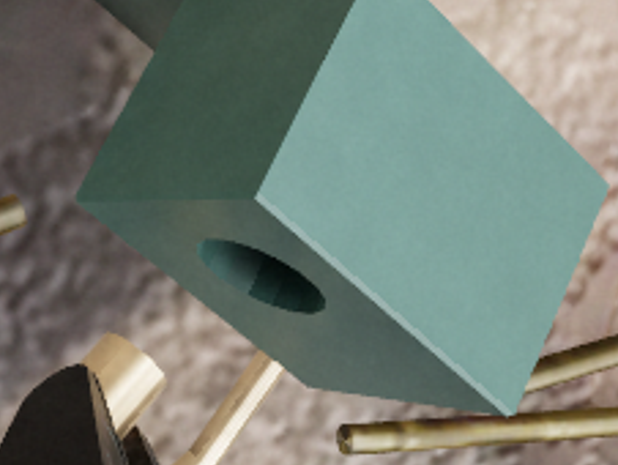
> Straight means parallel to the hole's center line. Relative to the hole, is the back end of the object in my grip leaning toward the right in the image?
No
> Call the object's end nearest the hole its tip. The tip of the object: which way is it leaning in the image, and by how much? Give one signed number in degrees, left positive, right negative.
-12°
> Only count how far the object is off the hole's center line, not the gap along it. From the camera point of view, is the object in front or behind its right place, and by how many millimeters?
Behind, 9 mm
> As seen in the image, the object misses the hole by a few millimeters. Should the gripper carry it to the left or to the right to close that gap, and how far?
To the right, 7 mm
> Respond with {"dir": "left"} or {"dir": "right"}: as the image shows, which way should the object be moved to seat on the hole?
{"dir": "right"}
